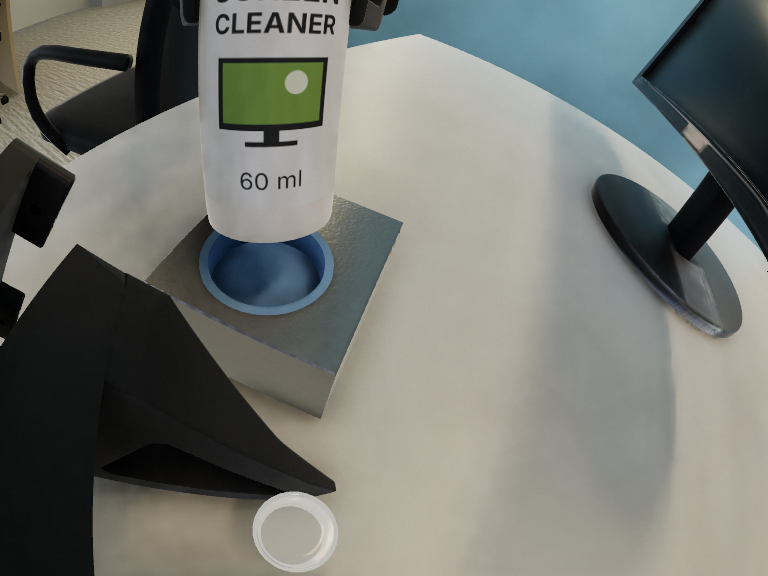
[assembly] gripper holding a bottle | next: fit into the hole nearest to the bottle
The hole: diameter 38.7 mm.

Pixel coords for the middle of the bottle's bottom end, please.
(269, 211)

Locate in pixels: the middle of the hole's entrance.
(266, 258)

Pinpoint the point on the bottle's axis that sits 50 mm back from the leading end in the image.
(273, 31)

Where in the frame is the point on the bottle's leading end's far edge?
(273, 186)

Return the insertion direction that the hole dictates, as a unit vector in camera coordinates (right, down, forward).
[-0.26, 0.62, 0.74]

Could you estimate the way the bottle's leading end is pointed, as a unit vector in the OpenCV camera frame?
[-0.13, 0.78, 0.61]

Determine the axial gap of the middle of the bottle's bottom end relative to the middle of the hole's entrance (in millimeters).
19.6 mm

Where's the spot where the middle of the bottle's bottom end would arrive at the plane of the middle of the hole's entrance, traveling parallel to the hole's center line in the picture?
(267, 258)

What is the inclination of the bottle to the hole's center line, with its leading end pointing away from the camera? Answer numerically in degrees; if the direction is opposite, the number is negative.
-13

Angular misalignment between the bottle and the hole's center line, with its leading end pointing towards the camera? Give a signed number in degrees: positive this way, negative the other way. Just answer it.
13

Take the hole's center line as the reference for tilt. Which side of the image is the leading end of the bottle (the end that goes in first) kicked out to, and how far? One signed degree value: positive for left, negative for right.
-5°

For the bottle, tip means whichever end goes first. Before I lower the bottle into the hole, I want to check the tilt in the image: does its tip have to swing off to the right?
No
